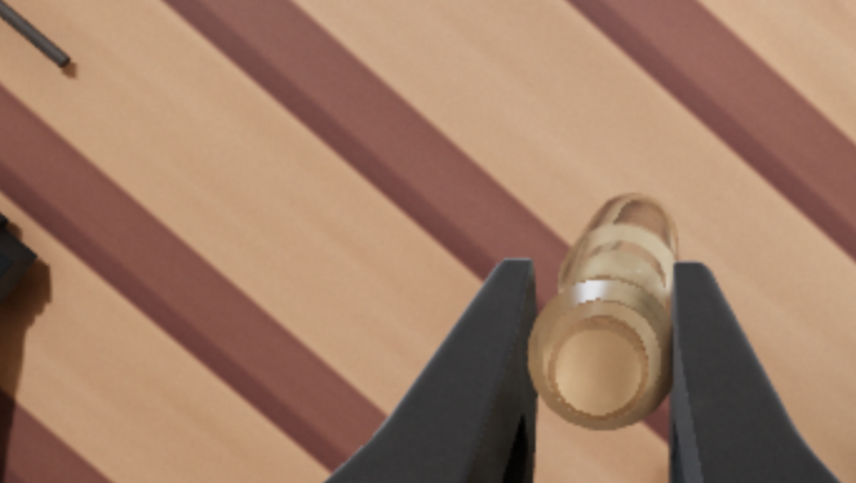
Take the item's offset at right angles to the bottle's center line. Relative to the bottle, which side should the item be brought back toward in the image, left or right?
Right
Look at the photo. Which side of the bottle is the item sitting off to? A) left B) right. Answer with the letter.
A
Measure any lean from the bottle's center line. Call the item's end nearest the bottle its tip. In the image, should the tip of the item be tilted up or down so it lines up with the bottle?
up
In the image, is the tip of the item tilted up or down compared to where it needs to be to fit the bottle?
down
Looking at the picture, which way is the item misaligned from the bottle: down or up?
Down
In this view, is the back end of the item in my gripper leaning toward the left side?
No
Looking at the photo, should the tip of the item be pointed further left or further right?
It should be pointed further right.
